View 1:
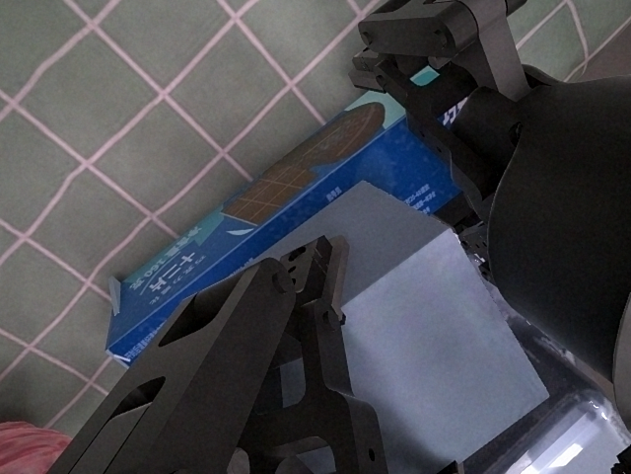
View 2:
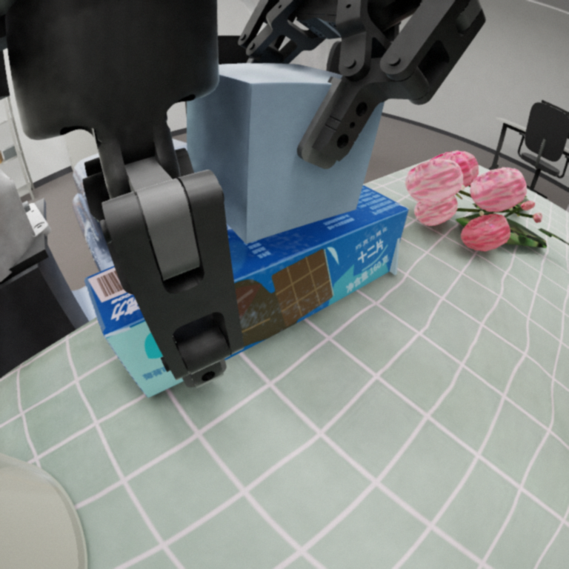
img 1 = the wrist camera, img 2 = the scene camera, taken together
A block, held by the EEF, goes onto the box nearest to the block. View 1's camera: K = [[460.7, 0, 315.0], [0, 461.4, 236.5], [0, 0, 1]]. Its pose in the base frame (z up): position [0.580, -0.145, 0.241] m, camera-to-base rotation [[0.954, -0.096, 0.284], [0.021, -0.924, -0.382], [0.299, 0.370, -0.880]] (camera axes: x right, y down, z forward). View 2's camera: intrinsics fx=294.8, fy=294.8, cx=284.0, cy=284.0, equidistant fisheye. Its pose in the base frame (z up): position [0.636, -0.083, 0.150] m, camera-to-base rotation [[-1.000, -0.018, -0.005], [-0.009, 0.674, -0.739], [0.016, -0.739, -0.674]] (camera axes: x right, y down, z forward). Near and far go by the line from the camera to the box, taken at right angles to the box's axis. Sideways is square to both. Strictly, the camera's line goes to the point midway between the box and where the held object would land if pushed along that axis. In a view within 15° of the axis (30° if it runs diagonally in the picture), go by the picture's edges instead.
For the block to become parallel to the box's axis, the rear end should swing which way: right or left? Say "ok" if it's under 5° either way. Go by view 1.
ok
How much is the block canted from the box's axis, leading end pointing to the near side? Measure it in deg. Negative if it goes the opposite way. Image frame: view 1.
-7
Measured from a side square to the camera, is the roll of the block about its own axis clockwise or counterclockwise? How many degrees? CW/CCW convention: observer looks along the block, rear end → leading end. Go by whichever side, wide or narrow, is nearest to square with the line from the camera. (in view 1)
1° counterclockwise
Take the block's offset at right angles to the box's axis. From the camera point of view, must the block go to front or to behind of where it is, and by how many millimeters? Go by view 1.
To front, 16 mm
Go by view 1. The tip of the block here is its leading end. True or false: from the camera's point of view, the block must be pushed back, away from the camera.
False
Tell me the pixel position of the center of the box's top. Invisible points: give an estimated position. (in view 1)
(328, 237)
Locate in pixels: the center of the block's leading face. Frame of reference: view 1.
(342, 291)
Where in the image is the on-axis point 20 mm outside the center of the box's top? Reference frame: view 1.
(344, 255)
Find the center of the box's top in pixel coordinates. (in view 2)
(269, 233)
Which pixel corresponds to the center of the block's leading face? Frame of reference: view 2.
(268, 193)
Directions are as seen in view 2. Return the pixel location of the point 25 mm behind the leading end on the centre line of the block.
(271, 154)
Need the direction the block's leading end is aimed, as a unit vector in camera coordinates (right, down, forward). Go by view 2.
[-0.09, 0.67, 0.74]
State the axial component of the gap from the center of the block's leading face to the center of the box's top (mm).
17
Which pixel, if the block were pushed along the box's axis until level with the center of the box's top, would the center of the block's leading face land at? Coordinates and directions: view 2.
(269, 217)
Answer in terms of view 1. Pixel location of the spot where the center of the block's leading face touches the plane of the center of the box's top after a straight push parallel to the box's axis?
(329, 274)
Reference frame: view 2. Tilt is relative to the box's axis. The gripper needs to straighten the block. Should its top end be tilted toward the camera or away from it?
away
